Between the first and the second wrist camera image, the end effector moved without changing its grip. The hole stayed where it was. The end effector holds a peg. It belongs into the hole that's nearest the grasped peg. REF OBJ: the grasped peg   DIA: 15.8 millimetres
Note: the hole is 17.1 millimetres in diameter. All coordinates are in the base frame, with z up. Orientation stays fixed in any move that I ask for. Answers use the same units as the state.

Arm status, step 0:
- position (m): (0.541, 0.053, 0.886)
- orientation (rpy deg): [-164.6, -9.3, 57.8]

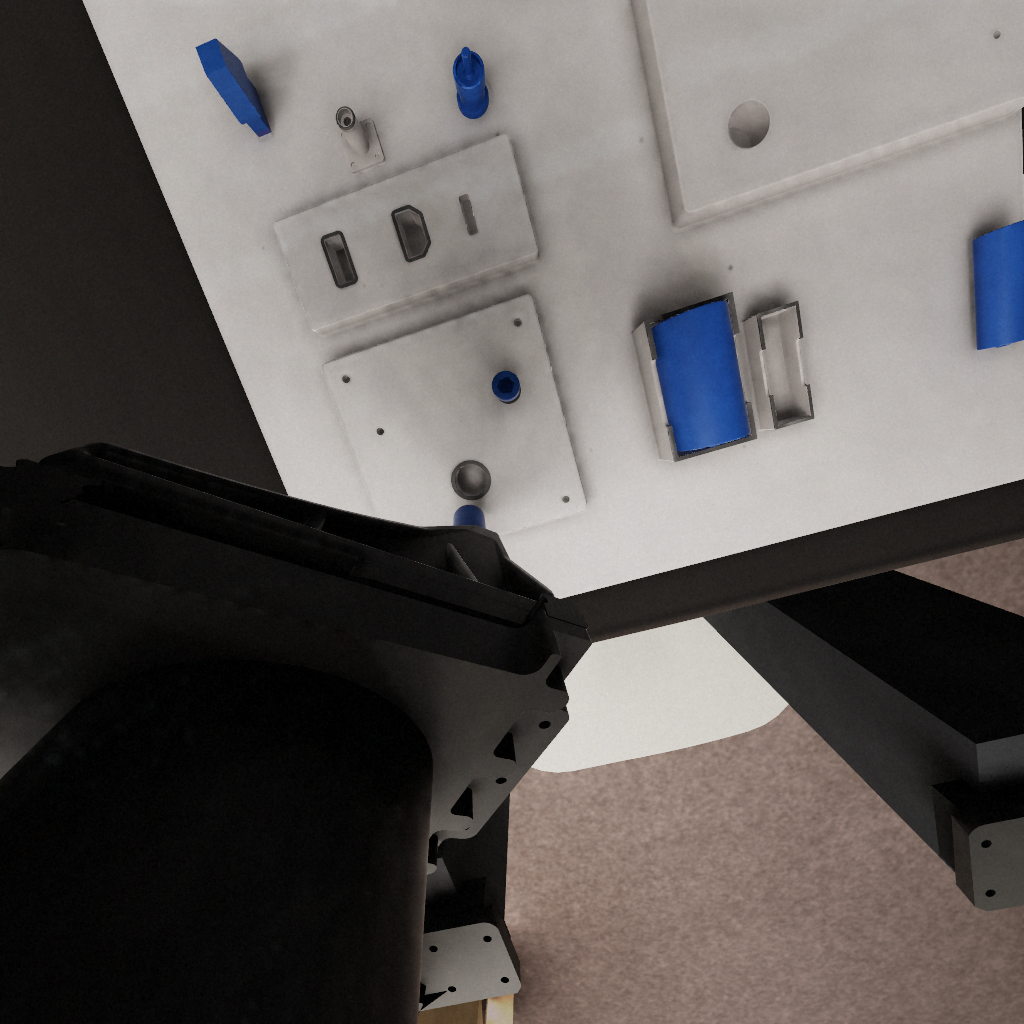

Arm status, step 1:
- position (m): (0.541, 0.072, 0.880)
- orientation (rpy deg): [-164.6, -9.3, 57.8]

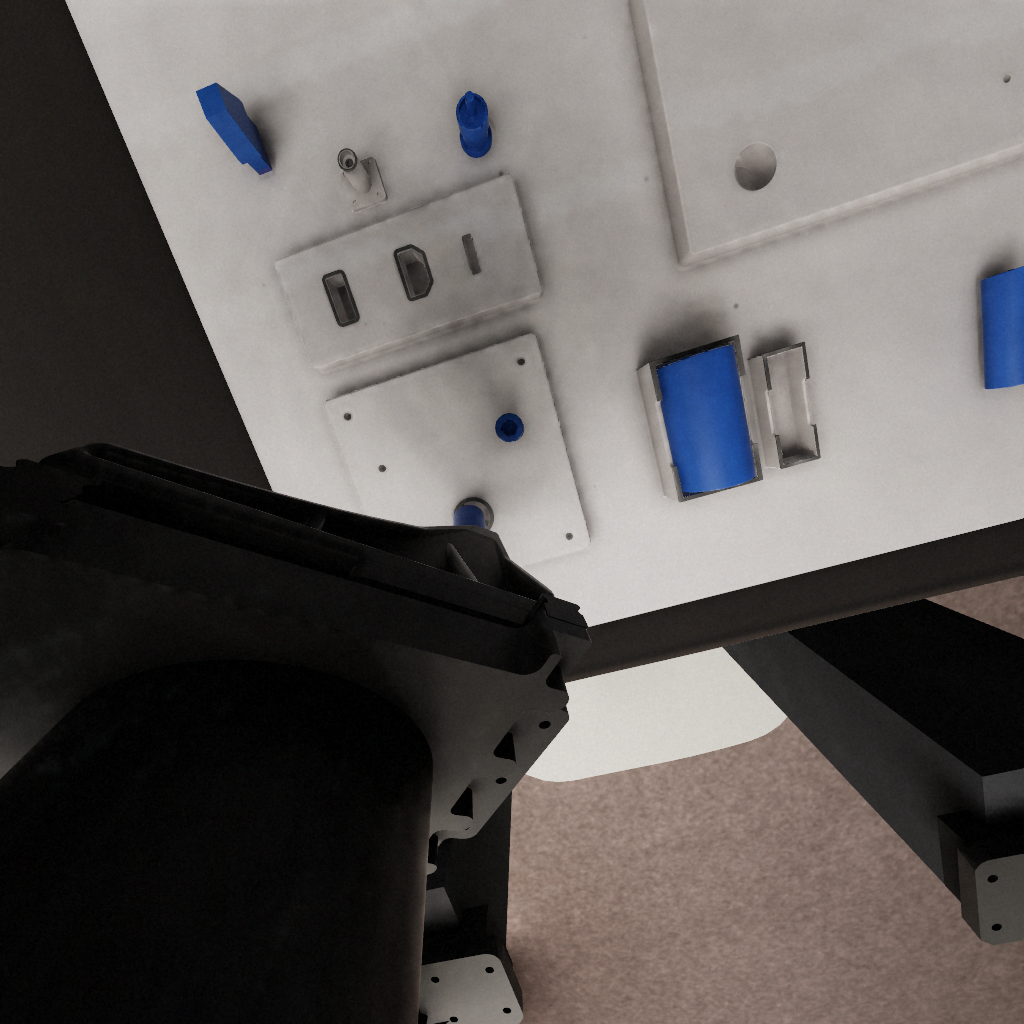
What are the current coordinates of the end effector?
(0.541, 0.072, 0.880)
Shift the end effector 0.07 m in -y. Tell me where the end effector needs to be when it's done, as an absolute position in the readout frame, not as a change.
(0.541, 0.002, 0.880)
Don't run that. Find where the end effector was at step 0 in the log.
(0.541, 0.053, 0.886)
